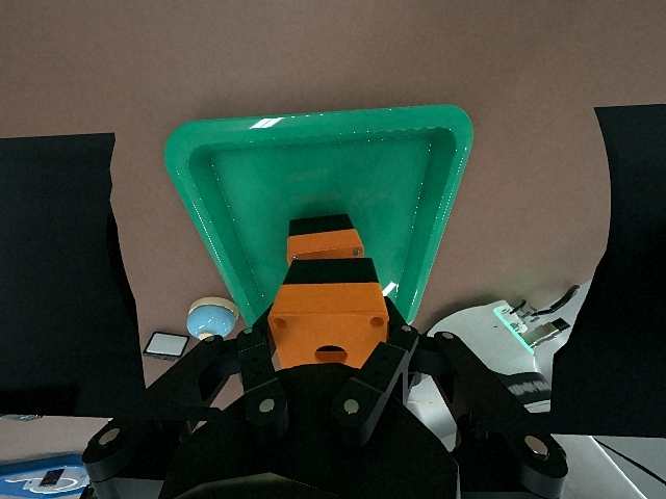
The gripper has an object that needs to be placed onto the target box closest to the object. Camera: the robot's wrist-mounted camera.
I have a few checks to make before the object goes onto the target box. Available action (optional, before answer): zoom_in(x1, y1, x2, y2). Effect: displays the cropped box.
zoom_in(240, 230, 460, 450)
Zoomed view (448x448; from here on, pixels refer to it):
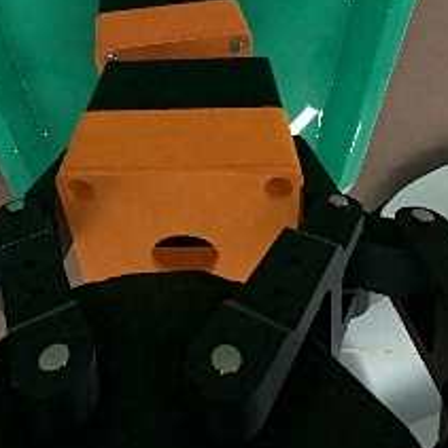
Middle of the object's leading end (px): (190, 127)
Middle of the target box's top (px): (179, 103)
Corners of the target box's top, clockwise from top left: (92, 51), (253, 31), (246, 143), (118, 162)
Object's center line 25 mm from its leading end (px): (189, 167)
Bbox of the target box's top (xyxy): [92, 31, 253, 162]
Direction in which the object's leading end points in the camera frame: [0.04, -0.49, 0.87]
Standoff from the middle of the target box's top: 17 mm
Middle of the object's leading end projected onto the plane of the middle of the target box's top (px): (185, 101)
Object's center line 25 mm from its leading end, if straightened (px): (200, 172)
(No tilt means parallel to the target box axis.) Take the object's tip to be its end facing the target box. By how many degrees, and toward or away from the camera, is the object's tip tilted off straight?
9 degrees, away from the camera.
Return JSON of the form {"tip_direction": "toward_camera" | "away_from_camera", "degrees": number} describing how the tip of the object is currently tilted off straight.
{"tip_direction": "away_from_camera", "degrees": 9}
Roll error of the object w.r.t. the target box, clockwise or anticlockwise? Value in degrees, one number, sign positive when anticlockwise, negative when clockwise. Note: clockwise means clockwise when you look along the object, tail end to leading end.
0
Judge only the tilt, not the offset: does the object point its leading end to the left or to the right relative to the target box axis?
Right
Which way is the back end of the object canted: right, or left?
It's canted left.
